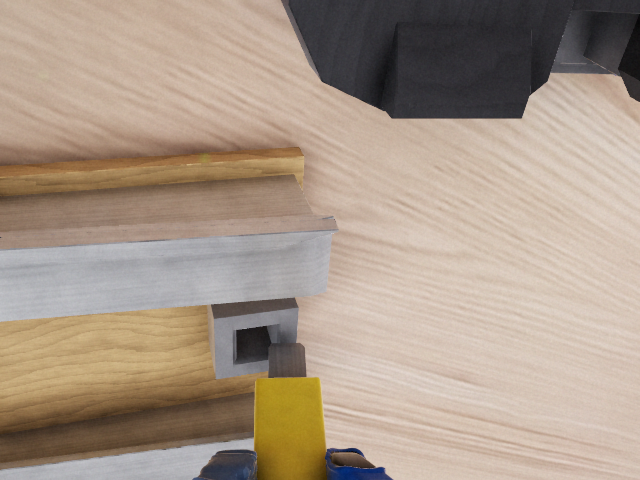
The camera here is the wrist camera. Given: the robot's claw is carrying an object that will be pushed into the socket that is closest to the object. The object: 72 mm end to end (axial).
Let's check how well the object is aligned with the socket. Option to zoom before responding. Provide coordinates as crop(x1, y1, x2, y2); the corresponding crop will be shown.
crop(200, 270, 410, 480)
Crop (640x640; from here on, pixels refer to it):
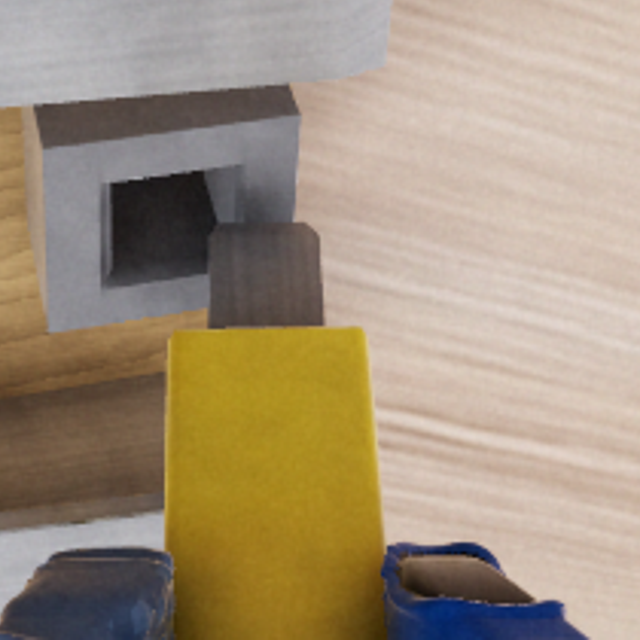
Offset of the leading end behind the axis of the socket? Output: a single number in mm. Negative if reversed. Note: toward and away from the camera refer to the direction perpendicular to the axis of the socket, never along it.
4
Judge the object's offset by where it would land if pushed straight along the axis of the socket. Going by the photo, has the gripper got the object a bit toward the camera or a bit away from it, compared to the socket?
A bit away from the camera, 4 mm.
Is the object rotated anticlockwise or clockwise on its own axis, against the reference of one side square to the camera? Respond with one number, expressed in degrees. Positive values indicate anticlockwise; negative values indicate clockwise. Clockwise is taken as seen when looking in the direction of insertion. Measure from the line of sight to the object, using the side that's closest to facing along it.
-2
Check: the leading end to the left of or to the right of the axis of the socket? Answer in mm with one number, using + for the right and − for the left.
9
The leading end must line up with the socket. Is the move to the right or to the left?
Left
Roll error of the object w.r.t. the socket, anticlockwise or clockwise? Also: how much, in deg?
1 degree anticlockwise
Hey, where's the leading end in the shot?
(262, 252)
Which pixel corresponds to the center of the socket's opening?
(172, 227)
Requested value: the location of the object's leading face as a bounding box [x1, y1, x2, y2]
[213, 216, 312, 286]
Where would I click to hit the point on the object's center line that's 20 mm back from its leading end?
(266, 396)
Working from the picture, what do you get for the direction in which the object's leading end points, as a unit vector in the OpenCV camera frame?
[-0.07, -0.59, 0.80]
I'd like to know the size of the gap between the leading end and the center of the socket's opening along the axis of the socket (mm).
4
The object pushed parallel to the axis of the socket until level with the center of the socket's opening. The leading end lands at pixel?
(254, 229)
